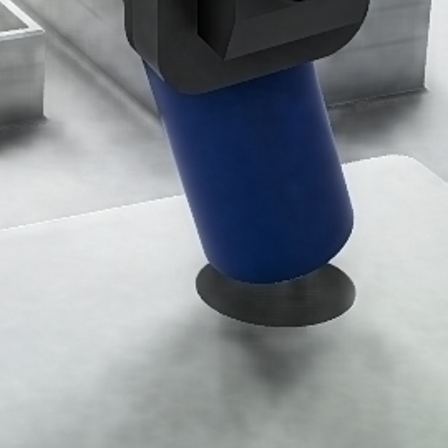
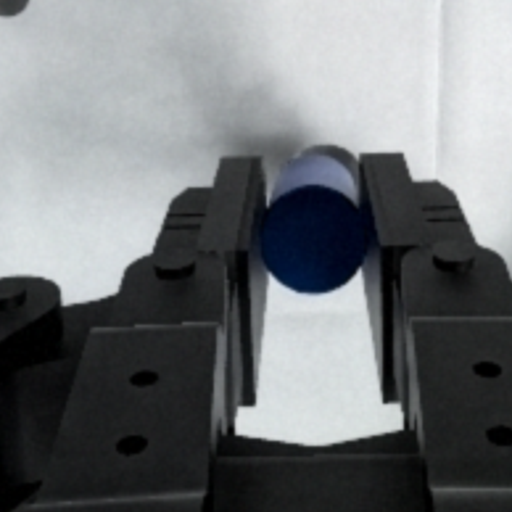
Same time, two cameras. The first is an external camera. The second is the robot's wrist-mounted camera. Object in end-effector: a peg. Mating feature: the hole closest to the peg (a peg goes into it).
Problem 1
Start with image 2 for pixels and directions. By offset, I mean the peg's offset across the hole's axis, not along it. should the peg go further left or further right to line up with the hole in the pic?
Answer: further right
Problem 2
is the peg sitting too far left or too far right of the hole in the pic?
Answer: too far left
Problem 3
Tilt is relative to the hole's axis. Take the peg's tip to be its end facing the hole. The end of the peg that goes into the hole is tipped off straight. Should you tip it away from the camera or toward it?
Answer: toward
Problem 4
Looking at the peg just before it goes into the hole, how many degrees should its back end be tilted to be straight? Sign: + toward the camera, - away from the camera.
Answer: -22°
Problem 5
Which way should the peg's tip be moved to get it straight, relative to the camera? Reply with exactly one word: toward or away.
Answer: toward
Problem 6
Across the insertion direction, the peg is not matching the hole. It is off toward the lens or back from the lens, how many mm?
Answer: Toward the lens, 2.1 mm.
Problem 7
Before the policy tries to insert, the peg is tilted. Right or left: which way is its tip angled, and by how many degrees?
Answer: Right, 2 degrees
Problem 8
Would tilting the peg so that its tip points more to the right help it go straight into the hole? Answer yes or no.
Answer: no
